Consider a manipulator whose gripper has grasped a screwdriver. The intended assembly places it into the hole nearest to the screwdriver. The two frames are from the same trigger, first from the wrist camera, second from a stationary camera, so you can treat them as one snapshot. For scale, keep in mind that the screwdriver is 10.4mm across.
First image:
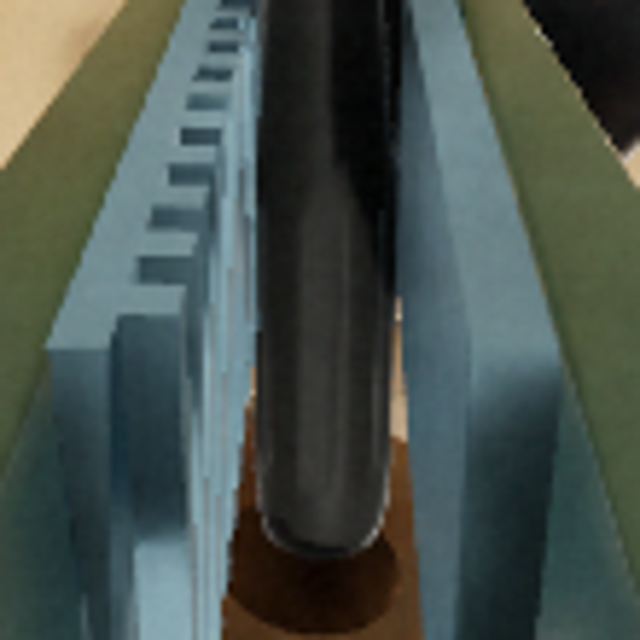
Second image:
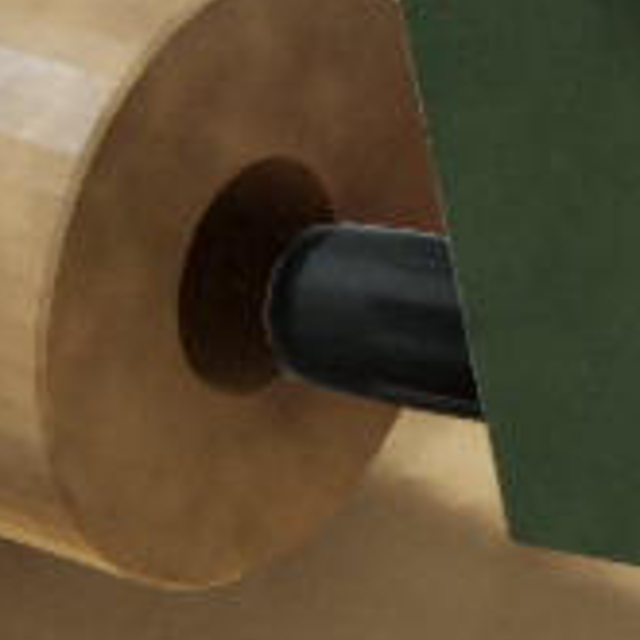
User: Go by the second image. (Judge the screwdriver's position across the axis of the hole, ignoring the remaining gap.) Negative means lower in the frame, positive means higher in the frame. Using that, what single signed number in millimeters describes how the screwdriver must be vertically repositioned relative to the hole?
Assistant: +0.7 mm
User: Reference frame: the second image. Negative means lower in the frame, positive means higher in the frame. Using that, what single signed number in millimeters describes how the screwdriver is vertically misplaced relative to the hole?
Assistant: -0.7 mm
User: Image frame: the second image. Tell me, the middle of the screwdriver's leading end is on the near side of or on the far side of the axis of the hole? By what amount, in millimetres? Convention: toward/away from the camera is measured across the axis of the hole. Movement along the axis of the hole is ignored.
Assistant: 0.2 mm to the near side
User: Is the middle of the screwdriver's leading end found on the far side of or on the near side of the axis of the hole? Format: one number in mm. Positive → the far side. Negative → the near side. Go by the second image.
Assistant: -0.2
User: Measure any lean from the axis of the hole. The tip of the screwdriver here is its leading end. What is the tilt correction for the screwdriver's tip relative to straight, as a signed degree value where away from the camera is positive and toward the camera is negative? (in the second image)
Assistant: +7°
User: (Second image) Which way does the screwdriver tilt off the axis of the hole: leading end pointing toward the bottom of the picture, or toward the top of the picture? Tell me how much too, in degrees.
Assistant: 7 deg down
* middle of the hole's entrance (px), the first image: x=308, y=561
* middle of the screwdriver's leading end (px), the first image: x=322, y=527
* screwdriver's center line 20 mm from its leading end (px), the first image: x=322, y=306
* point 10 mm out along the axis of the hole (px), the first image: x=330, y=460
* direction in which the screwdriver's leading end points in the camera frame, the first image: [-0.01, 0.92, 0.39]
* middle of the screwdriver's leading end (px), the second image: x=294, y=300
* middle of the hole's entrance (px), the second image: x=257, y=276
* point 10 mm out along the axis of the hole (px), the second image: x=387, y=316
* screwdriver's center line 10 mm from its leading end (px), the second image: x=441, y=325
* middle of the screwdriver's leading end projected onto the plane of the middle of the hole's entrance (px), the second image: x=252, y=287
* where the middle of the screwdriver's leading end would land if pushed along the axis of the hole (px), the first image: x=315, y=558
